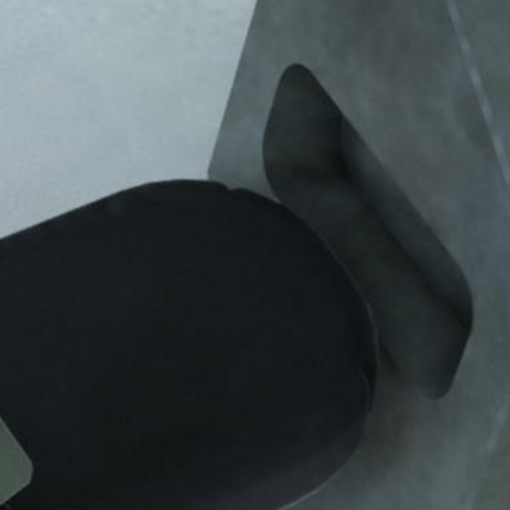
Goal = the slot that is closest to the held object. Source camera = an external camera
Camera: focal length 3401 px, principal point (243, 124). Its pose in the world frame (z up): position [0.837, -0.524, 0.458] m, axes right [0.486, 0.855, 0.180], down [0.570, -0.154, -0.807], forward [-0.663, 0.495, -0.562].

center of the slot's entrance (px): (362, 228)
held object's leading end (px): (340, 286)
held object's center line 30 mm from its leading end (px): (87, 392)
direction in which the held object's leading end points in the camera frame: [0.86, -0.34, 0.37]
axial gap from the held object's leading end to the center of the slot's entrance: 2.0 mm
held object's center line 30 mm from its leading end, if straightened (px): (87, 339)
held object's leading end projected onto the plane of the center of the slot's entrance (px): (356, 283)
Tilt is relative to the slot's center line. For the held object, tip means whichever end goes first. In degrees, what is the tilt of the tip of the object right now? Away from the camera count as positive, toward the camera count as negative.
-7.8°
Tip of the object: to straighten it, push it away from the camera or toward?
Away
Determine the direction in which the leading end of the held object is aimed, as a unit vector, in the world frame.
[-0.02, 0.98, 0.22]
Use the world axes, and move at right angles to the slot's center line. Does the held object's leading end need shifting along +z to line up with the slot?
yes
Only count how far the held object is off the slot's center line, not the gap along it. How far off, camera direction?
3.5 mm too far from the camera.
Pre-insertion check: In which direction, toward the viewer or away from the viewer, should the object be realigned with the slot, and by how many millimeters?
Toward the viewer, 3.5 mm
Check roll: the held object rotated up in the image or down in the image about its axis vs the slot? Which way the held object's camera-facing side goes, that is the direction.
down
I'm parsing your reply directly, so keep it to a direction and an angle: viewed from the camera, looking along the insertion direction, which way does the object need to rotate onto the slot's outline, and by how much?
counterclockwise 3.3°
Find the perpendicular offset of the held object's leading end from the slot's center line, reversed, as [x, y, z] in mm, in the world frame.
[-1.2, 0.0, 6.3]
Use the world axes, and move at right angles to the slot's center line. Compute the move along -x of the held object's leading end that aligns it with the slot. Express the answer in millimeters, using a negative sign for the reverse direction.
1.2
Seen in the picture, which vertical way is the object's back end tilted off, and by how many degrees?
Down, 10.1°
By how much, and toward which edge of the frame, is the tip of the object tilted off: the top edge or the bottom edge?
10.1° toward the top edge
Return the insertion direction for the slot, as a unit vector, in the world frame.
[0.00, 1.00, 0.00]
